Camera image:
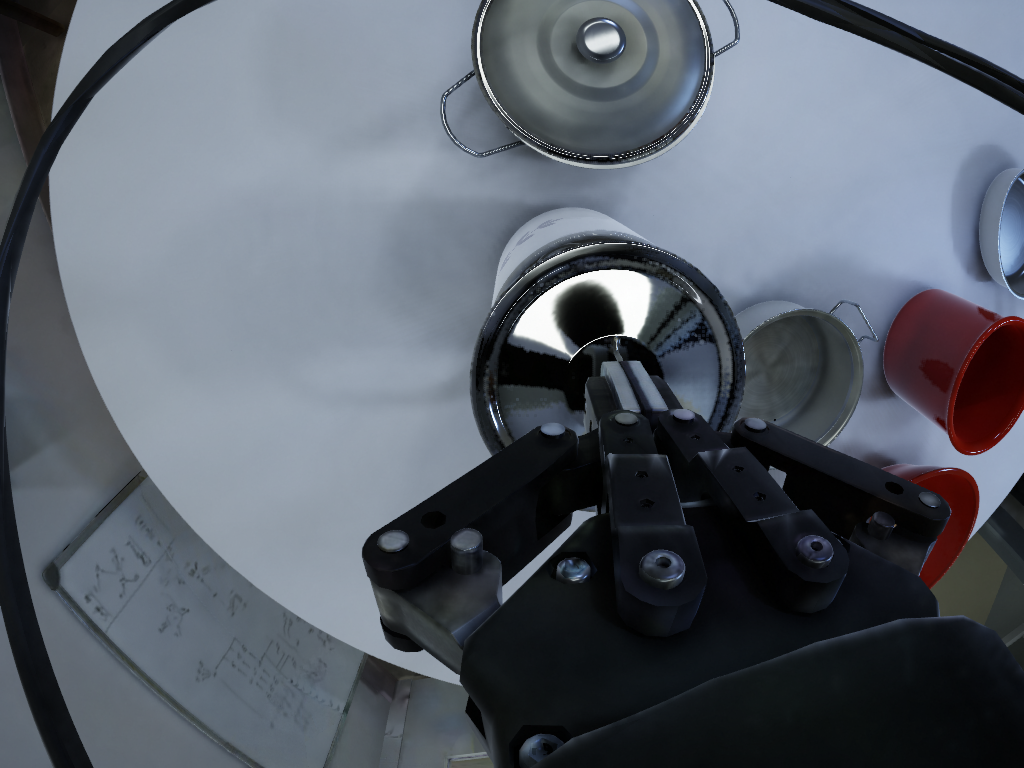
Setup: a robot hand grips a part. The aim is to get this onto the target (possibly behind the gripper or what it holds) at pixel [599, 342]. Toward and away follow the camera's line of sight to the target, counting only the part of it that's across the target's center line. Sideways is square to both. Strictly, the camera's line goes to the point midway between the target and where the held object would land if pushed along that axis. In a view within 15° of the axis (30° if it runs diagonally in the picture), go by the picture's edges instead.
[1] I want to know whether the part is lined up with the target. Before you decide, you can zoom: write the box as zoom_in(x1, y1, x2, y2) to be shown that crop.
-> zoom_in(340, 150, 730, 540)
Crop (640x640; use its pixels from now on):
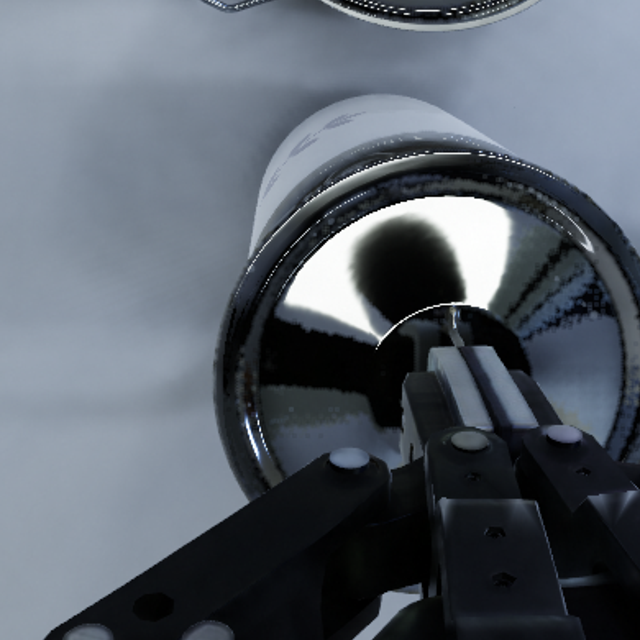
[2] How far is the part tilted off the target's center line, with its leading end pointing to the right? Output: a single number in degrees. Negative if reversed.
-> -3.7
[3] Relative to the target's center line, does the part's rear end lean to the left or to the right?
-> right
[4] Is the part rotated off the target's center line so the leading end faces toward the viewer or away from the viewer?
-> away
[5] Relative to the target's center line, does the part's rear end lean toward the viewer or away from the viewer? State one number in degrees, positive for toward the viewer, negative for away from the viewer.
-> 7.5
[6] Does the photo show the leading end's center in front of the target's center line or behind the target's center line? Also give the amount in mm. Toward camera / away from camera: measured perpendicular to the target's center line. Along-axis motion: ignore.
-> 11.9 mm behind
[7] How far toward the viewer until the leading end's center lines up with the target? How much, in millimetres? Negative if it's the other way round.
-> 11.9
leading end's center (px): (447, 384)
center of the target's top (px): (425, 315)
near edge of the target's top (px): (351, 147)
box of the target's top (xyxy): [242, 132, 599, 473]
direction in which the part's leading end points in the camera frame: [0.01, -0.27, 0.96]
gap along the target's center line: 11.7 mm
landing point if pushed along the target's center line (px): (439, 363)
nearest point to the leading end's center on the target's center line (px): (434, 334)
